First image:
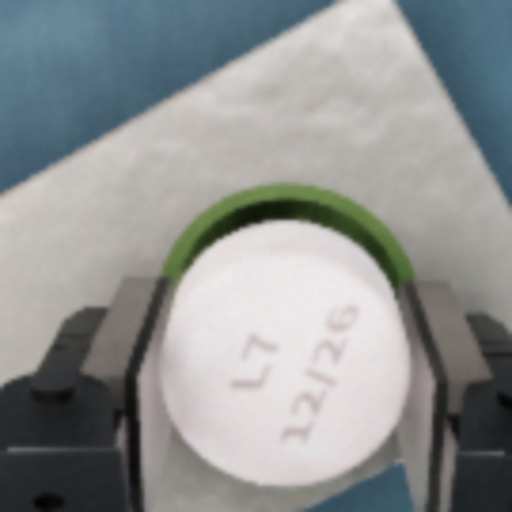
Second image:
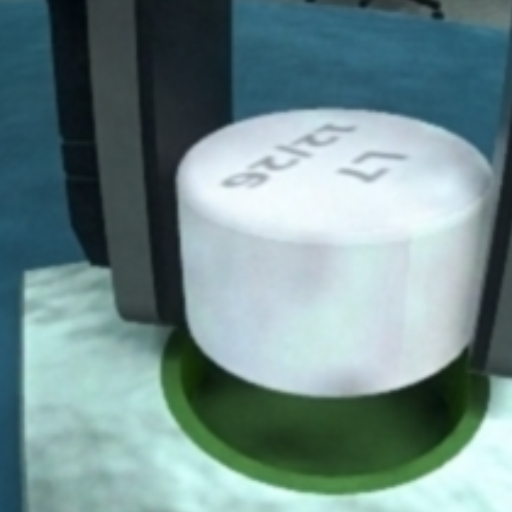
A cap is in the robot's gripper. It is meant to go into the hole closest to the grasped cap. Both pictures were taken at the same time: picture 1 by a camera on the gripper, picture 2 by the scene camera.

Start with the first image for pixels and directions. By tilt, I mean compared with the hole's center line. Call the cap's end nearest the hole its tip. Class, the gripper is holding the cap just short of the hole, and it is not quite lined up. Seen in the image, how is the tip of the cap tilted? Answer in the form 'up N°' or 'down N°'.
up 3°
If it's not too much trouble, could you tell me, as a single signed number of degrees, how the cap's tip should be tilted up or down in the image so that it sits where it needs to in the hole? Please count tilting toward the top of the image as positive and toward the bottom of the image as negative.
-3°
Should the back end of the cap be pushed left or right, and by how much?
Left, 4°
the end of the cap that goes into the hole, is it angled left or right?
left
